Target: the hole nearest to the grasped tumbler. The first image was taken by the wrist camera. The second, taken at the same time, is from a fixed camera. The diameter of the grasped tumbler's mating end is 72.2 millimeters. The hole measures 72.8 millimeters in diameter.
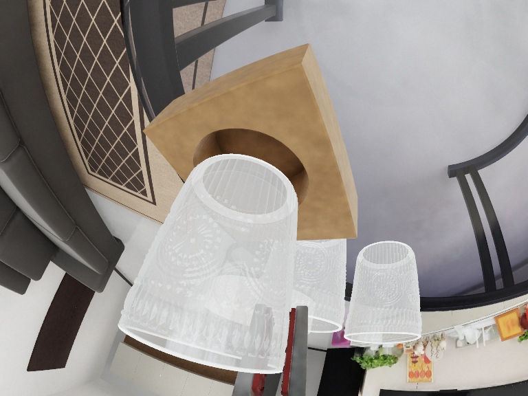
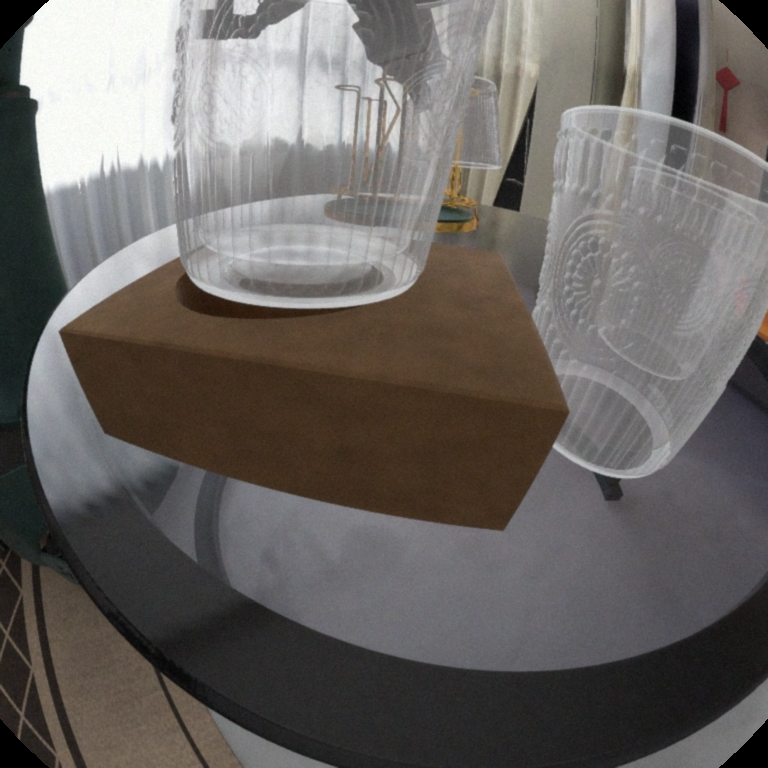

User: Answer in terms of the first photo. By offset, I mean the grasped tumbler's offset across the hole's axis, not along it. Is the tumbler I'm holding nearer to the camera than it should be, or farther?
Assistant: It's farther than it should be.
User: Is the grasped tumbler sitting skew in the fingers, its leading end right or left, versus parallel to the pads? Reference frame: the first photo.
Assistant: right
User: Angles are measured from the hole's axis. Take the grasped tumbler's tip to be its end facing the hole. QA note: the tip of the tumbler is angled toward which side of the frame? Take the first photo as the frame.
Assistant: Left
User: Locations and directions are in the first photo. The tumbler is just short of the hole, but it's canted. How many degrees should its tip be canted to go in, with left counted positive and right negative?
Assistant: -5°
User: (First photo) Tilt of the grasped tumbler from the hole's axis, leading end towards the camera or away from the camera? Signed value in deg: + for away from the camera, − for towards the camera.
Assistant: -1
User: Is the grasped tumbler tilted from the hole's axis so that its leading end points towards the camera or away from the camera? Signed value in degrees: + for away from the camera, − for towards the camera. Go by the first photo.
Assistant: -1
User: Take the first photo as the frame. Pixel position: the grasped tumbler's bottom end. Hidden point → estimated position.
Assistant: [243, 190]
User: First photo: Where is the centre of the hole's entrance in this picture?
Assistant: [248, 179]
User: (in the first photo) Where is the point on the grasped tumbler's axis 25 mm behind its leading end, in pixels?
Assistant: [233, 224]
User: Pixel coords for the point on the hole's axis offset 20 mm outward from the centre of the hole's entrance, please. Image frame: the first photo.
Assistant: [237, 204]
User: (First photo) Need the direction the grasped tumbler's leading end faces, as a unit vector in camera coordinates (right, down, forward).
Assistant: [0.18, -0.79, 0.58]
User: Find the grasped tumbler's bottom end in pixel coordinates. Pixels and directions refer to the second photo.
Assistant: [302, 268]
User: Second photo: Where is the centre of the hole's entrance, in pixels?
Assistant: [290, 267]
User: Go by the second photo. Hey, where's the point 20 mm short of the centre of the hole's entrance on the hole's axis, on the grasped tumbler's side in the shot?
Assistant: [288, 204]
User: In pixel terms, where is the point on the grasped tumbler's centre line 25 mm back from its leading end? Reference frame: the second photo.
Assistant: [308, 182]
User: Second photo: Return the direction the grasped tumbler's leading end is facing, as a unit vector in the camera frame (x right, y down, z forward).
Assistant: [-0.14, 0.81, 0.57]
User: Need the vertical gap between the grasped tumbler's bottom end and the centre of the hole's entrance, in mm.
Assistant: 2
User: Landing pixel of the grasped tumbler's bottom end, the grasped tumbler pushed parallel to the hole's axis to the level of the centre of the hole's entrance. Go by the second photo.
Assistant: [302, 275]
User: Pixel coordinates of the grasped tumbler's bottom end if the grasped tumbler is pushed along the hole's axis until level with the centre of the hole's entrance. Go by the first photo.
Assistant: [244, 187]
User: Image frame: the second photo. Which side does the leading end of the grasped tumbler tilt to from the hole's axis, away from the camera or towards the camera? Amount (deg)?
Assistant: 1° towards
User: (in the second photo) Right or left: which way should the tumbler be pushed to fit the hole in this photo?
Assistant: It should be pushed to the left.
